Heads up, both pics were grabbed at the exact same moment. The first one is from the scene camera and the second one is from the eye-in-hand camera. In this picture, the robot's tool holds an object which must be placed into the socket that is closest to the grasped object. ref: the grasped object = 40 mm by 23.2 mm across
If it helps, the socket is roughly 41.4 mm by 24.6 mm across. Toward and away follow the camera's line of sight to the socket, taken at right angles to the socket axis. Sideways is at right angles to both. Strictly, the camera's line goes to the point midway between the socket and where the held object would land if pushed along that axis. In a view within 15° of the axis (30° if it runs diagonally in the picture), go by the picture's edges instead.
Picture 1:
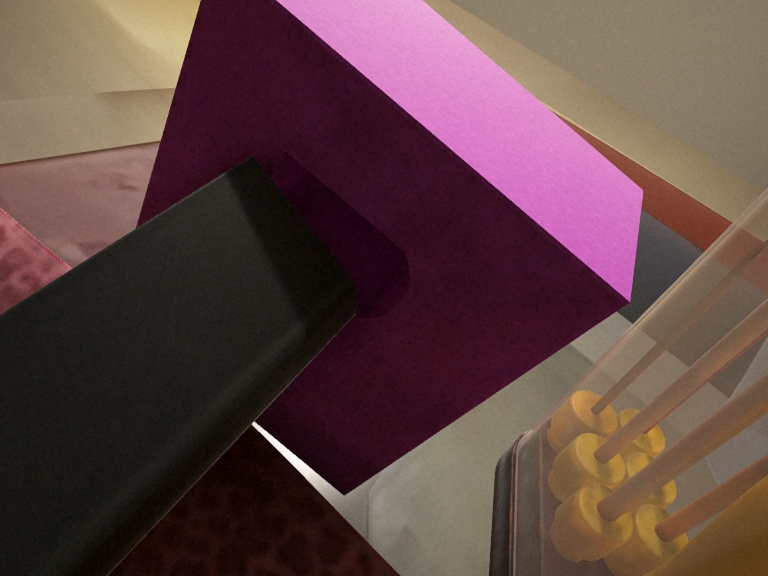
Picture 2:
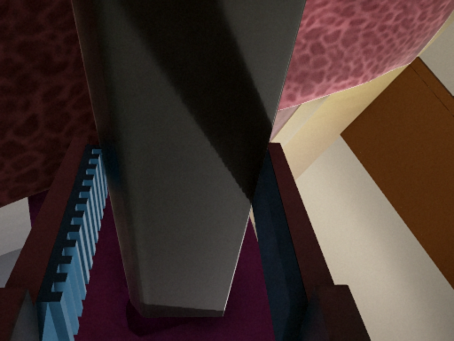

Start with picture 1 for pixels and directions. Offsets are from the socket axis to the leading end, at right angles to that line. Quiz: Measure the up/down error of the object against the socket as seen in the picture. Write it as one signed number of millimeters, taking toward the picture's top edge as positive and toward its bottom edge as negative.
+5.5 mm
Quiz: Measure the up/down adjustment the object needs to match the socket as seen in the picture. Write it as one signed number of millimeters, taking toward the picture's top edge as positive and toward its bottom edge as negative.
-5.5 mm
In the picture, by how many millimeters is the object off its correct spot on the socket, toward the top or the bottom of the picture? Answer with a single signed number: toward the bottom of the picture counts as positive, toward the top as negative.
-5.5 mm
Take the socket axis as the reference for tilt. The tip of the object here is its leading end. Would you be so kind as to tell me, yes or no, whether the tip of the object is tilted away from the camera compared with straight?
No
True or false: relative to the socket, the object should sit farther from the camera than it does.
False
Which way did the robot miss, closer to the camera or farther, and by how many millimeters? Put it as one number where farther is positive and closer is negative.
+1.9 mm
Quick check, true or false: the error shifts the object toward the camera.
False
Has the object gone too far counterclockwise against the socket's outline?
No
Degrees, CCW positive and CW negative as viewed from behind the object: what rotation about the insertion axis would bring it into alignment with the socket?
15°
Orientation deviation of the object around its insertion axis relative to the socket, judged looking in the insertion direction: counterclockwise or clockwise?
clockwise
